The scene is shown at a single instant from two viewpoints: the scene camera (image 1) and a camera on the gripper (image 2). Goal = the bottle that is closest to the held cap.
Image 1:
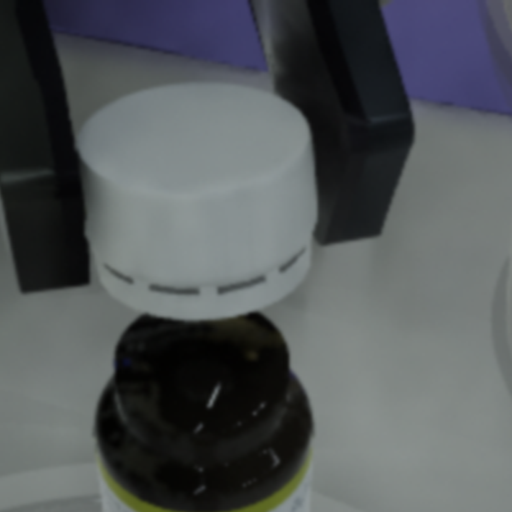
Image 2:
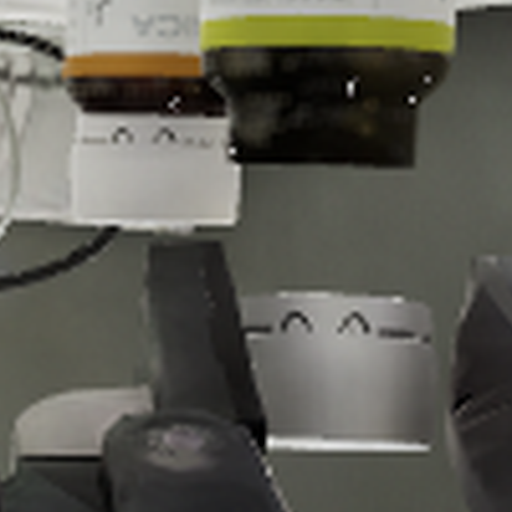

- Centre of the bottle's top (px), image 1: [202, 358]
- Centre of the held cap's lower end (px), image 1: [204, 259]
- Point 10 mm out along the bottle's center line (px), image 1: [200, 289]
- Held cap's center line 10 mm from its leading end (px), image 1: [196, 167]
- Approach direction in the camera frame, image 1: [-0.07, 0.63, 0.78]
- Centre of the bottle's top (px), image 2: [320, 165]
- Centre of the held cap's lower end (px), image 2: [322, 305]
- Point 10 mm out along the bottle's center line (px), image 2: [317, 268]
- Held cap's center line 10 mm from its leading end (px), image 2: [321, 408]
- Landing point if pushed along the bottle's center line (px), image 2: [327, 165]
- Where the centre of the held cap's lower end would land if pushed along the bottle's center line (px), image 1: [207, 356]
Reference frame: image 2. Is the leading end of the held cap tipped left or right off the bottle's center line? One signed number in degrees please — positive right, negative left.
-1
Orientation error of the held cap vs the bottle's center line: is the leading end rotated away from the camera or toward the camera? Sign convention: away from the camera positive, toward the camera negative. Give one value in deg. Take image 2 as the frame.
10
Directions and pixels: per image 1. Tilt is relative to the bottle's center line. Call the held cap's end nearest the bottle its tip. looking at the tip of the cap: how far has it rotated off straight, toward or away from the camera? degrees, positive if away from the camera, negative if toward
-10°
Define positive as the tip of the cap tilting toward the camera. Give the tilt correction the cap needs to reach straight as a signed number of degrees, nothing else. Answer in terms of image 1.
-10
